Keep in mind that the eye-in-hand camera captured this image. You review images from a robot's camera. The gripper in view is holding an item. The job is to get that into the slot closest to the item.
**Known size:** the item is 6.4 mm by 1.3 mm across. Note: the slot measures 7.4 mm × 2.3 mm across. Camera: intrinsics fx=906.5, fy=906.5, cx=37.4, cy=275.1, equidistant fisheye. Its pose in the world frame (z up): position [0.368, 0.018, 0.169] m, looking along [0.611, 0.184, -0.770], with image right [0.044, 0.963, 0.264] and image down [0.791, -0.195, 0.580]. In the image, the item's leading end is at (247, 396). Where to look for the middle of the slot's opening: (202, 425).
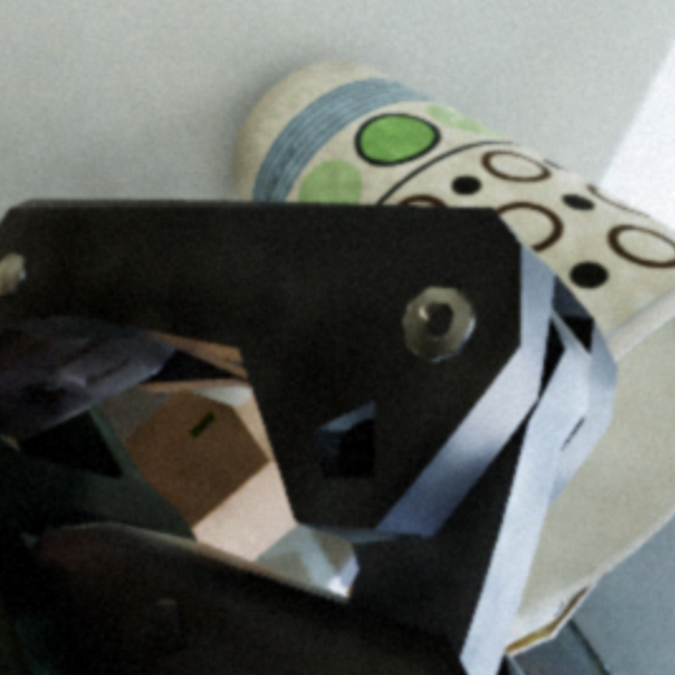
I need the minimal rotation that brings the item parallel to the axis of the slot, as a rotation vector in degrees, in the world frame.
[-4, 3, -3]
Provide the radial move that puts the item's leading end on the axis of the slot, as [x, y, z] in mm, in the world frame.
[9.0, -9.9, -3.2]
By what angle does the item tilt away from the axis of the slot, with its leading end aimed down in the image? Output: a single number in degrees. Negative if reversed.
0
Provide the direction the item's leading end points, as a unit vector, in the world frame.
[0.66, 0.74, -0.13]
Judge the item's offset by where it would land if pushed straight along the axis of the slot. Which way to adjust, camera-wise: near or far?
Far.
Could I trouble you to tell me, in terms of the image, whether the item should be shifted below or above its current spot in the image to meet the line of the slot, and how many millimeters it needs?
Below, 9.6 mm
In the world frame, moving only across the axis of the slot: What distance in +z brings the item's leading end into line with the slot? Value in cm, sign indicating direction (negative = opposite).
-0.32
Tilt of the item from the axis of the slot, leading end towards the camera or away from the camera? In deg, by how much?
Can't tell exactly from this view: probably between 30° towards and 1° towards. I'd look again from closer, or from another side.
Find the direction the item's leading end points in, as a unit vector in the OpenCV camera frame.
[0.71, 0.30, 0.64]
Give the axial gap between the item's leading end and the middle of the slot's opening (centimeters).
0.12 cm
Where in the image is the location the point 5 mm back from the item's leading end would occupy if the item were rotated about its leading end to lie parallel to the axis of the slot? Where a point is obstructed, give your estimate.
(237, 393)
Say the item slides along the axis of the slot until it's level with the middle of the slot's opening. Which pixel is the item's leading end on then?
(250, 397)
